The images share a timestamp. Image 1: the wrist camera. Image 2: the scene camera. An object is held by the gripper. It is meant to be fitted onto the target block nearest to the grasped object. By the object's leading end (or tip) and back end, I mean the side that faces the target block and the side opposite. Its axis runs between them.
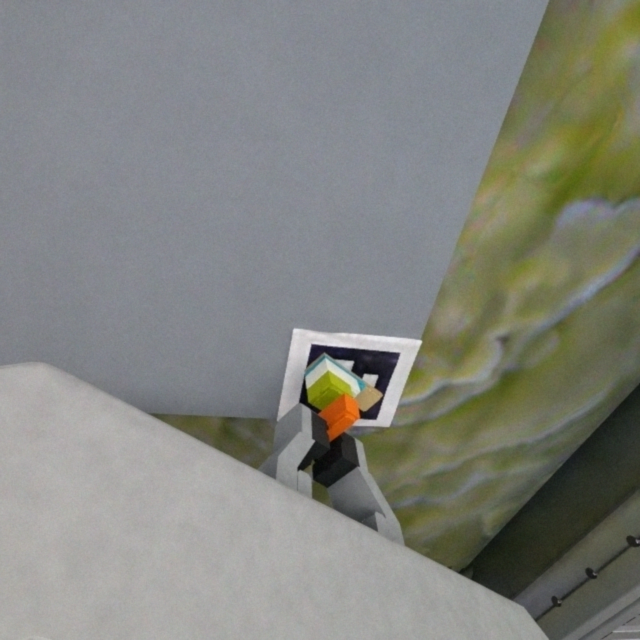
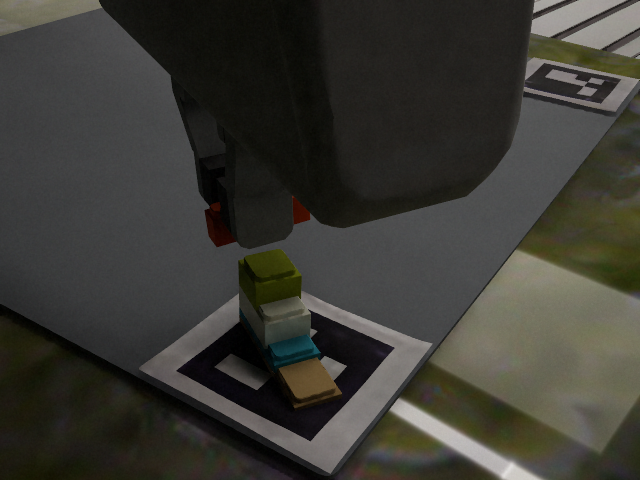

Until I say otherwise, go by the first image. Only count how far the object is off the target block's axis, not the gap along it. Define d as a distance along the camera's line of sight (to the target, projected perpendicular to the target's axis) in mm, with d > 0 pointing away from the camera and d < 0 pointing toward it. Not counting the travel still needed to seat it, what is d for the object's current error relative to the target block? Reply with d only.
-2.7
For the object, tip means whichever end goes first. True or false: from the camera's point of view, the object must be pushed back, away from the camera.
True
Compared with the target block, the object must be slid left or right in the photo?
Right
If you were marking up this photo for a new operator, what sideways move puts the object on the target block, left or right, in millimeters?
Right, 3.9 mm
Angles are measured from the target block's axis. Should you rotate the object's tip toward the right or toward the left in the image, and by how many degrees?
Toward the left, 6°
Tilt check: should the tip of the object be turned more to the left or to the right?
left
